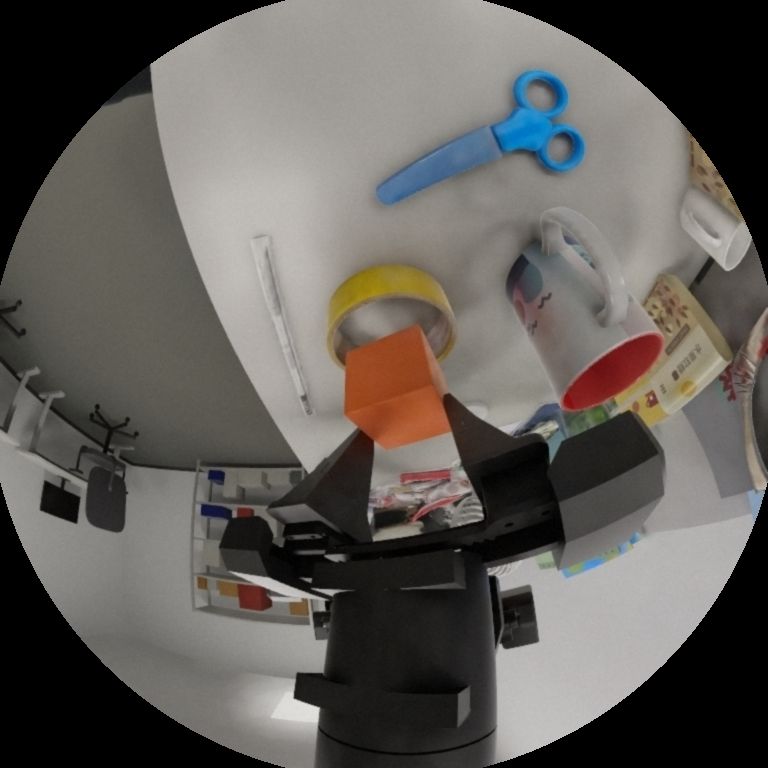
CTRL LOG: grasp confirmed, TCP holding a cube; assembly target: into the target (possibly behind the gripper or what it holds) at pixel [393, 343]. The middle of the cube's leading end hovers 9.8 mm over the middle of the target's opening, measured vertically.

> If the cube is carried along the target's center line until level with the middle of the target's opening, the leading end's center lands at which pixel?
[395, 352]

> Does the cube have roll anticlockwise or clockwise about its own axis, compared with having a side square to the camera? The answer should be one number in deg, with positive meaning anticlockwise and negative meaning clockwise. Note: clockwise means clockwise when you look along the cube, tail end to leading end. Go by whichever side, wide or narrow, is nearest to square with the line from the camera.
18

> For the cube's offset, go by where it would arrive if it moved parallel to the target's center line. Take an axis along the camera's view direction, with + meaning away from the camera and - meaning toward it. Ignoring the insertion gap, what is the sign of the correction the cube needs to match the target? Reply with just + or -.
-

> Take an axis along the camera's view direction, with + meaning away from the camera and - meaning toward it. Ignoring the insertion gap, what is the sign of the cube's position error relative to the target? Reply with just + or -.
+

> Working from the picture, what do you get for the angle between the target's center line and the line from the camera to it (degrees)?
49°

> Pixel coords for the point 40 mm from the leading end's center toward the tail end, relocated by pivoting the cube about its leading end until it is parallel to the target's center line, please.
[406, 416]

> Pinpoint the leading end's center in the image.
[397, 363]

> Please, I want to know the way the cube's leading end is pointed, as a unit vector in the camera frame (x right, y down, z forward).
[-0.07, -0.77, 0.63]

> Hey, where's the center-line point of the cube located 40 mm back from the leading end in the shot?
[404, 413]

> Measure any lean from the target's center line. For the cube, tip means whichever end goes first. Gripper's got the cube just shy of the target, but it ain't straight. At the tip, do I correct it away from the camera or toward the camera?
Toward

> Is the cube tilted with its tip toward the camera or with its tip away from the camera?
It's tilted 6° with its tip away from the camera.

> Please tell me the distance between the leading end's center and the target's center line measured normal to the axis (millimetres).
10 mm
